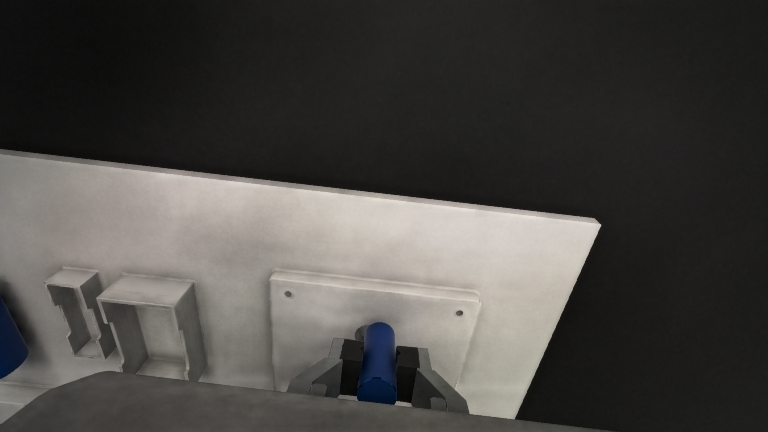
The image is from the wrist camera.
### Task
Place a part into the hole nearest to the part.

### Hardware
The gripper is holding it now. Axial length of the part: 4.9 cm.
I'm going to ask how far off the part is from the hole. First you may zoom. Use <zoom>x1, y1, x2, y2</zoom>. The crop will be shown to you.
<zoom>250, 212, 470, 432</zoom>
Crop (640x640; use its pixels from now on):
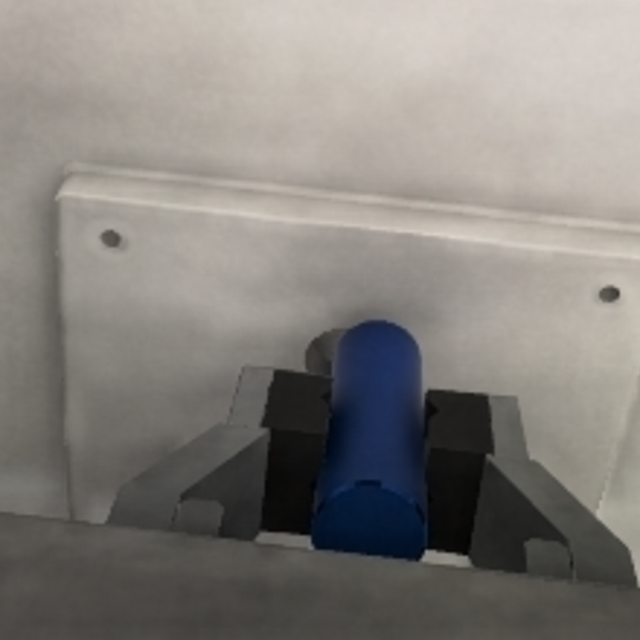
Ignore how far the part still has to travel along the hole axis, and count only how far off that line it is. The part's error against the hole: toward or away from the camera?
Toward
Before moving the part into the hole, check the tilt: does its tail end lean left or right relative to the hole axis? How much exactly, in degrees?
0.0°
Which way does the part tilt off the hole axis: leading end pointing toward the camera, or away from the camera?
away
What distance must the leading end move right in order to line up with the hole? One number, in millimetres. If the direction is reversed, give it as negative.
-5
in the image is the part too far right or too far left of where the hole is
too far right
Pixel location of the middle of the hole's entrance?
[349, 362]
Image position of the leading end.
[377, 360]
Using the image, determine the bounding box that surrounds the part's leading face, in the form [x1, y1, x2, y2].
[333, 319, 421, 401]
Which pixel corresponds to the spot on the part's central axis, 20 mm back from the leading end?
[374, 420]
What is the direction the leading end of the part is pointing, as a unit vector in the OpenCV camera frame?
[0.01, -0.16, 0.99]
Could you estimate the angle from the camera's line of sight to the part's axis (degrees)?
27.7°
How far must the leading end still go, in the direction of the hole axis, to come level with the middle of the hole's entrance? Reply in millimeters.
6 mm
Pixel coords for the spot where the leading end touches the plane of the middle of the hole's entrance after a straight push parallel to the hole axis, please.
[379, 337]
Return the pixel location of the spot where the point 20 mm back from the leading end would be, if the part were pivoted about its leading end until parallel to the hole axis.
[372, 451]
